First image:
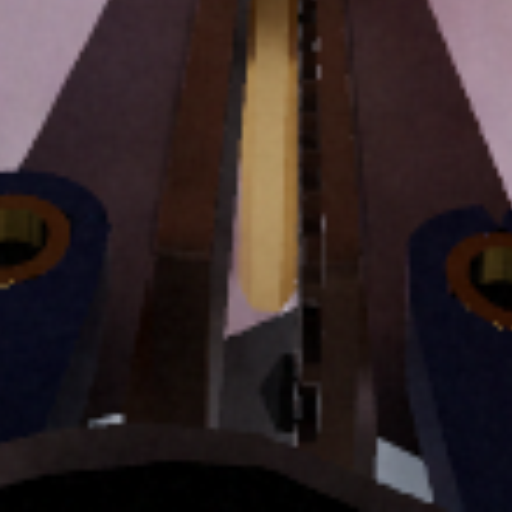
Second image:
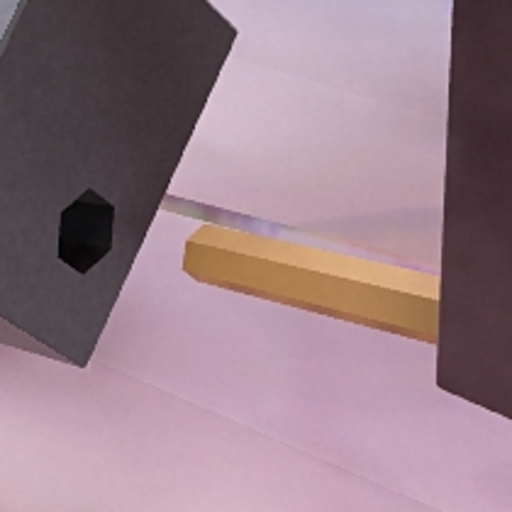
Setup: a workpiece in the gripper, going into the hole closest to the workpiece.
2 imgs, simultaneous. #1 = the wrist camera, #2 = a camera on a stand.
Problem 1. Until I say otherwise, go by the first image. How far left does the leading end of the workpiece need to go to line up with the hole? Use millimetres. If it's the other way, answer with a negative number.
-4.3

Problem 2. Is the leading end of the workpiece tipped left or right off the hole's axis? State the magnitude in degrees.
0 degrees

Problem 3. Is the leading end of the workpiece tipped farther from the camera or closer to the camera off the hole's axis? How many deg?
closer, 4 degrees

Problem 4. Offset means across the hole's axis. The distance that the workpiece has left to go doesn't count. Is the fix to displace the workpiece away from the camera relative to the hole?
No

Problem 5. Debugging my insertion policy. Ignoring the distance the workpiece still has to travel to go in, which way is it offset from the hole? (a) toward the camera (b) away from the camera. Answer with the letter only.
b
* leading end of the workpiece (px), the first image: [267, 287]
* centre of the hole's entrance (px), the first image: [301, 393]
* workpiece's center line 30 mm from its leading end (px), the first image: [272, 73]
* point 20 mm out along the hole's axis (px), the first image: [307, 274]
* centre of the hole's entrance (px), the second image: [86, 231]
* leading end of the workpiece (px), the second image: [200, 252]
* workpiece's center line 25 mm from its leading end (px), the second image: [422, 306]
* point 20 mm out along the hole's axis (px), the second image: [231, 257]
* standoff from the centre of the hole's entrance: 11.4 mm
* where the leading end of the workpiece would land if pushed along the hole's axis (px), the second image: [121, 238]
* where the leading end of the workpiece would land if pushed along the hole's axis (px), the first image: [265, 353]
